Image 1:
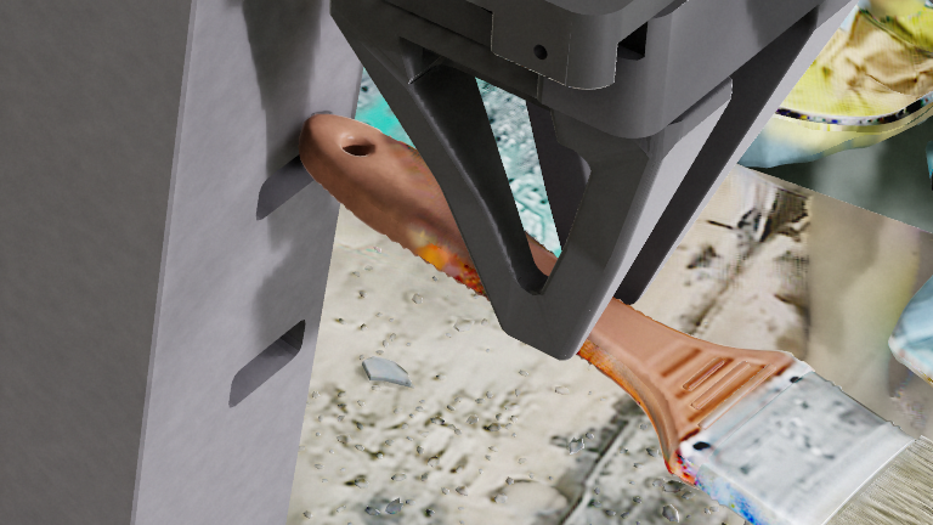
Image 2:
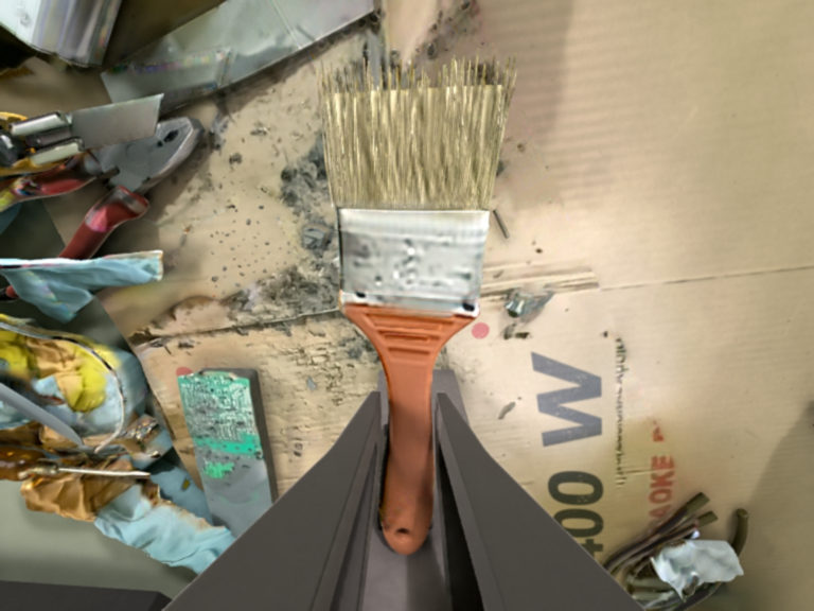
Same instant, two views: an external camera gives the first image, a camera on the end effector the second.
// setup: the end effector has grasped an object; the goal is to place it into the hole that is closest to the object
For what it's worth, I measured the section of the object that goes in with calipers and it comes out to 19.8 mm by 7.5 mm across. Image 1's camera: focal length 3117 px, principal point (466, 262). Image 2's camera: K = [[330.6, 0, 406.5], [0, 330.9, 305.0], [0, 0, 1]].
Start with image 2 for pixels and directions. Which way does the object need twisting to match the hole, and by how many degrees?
Counterclockwise, 7.9°
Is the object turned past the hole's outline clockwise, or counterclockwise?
clockwise
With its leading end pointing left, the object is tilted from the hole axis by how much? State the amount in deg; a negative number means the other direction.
-0.1
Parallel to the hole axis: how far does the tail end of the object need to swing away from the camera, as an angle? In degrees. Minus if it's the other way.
-1.1
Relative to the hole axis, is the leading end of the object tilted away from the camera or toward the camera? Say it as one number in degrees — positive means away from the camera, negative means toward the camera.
-1.1
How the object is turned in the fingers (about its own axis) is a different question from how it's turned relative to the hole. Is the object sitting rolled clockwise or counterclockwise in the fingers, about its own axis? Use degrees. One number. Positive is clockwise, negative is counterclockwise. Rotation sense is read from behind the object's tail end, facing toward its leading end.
6.1
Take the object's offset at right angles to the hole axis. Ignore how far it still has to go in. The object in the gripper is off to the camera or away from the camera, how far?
To the camera, 11.8 mm.
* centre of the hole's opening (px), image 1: (296, 174)
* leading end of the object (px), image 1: (305, 128)
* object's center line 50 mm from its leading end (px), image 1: (520, 269)
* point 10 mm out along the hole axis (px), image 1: (338, 201)
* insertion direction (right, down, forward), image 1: [-0.79, -0.51, 0.35]
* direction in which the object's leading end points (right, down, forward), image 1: [-0.79, -0.52, 0.33]
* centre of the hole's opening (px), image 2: (405, 517)
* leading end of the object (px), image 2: (405, 547)
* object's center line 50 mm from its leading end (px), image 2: (406, 441)
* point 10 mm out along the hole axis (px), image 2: (405, 500)
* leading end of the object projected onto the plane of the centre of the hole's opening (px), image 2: (405, 547)
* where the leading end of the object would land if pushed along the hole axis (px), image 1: (304, 127)
